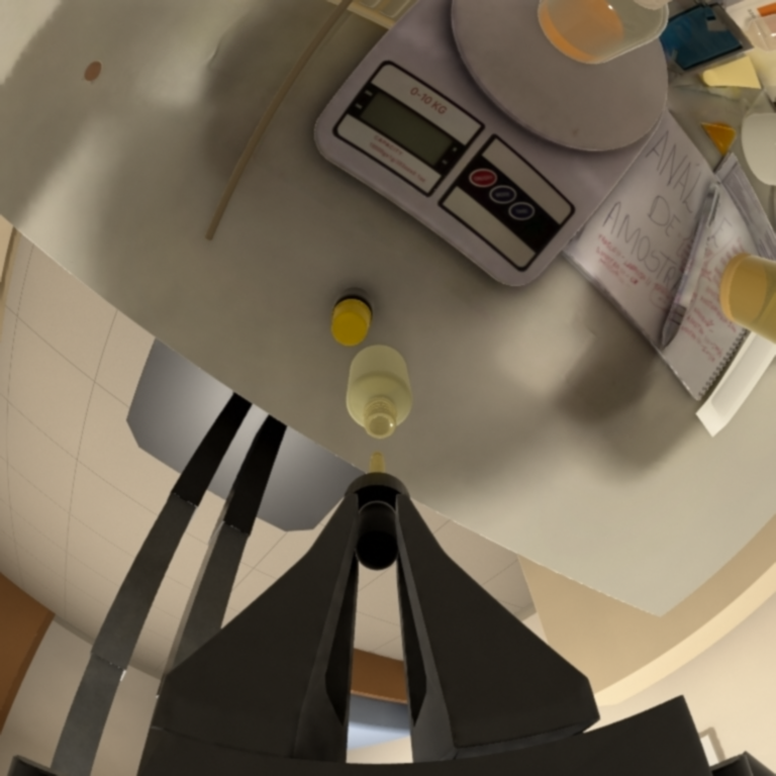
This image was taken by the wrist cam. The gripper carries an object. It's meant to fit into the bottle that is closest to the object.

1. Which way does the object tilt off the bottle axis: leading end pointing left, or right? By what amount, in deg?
0°
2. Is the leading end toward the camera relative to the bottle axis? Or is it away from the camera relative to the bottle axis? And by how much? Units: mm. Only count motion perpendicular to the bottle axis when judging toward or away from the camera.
Away, 6 mm
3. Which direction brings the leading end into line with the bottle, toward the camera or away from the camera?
Toward
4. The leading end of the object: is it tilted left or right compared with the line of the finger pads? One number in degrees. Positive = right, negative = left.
0
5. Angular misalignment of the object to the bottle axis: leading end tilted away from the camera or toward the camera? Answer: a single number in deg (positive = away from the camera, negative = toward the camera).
21
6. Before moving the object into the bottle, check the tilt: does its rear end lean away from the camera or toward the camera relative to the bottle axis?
Toward
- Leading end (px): (377,455)
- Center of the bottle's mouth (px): (380,425)
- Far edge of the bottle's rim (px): (380,434)
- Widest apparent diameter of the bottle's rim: 21 px
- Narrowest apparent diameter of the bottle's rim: 18 px
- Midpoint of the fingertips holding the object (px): (377,509)
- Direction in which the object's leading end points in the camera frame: [-0.03, -0.10, 1.00]
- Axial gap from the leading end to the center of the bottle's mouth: 20 mm
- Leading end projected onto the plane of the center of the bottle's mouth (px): (377,434)
